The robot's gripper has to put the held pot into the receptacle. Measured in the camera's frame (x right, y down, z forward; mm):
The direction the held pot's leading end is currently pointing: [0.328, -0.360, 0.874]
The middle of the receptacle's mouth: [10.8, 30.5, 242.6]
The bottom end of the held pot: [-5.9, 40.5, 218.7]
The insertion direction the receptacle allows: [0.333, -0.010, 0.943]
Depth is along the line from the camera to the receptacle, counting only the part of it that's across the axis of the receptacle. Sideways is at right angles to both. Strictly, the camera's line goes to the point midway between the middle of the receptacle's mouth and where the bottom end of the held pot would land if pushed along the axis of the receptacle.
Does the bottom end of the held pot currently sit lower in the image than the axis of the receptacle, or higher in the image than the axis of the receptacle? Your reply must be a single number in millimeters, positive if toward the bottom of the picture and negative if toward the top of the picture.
+5
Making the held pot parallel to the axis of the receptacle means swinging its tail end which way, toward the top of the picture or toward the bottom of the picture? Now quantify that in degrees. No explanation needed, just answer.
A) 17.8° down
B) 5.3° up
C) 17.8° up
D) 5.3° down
C
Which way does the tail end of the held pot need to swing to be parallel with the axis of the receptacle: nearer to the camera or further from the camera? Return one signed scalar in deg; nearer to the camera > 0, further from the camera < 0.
+10.5
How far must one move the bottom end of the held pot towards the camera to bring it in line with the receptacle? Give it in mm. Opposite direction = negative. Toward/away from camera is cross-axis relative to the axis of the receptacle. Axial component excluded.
+11
